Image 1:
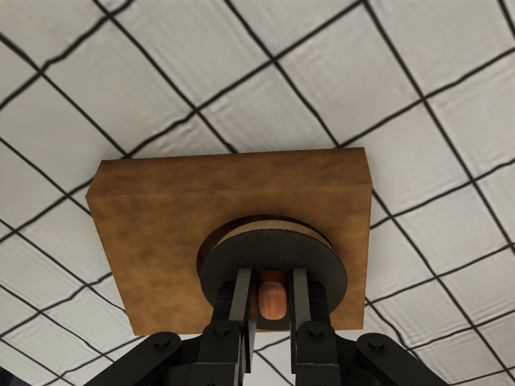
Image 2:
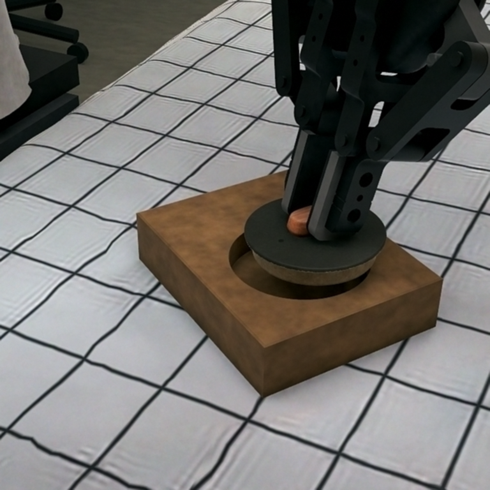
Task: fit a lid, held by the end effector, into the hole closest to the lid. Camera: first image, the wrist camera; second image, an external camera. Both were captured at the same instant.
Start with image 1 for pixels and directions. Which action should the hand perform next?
Move the lid 3.0 mm left and 5.1 mm farther from the camera. Then push it straight in.
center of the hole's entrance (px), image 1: x=266, y=268
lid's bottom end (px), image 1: x=273, y=265
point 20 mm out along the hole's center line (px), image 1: x=266, y=304
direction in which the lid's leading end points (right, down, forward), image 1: [0.05, -0.62, 0.78]
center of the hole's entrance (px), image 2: x=299, y=256
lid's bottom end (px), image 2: x=314, y=251
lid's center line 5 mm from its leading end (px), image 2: x=314, y=241
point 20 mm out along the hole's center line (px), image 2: x=302, y=217
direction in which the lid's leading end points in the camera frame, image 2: [0.00, 0.84, 0.54]
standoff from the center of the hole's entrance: 3.1 mm
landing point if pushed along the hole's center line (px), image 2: x=313, y=257
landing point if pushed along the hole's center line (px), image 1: x=273, y=260
